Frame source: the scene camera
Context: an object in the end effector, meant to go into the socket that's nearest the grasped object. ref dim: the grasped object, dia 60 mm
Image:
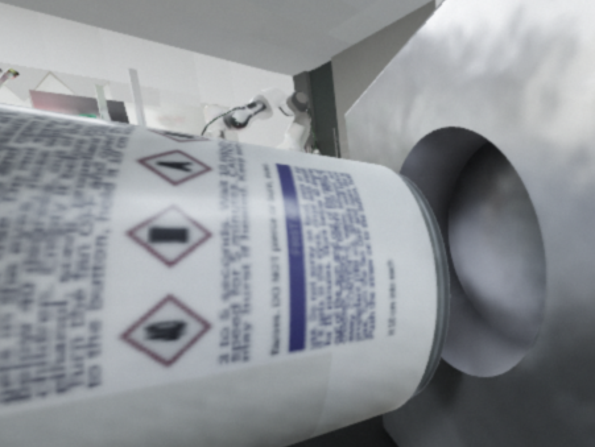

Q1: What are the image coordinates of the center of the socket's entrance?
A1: [443, 253]

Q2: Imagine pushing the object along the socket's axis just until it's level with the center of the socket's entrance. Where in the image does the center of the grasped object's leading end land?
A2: [426, 272]

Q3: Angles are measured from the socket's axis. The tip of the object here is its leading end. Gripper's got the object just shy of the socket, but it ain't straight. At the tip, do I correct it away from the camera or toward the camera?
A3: Toward

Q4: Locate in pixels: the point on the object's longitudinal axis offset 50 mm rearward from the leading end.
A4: [129, 299]

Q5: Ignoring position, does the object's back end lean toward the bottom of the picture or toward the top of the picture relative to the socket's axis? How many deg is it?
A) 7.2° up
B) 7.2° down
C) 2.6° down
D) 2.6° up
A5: A

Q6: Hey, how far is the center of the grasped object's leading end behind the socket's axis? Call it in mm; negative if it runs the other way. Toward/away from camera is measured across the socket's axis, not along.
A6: 10.6

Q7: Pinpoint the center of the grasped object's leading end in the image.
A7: [380, 281]
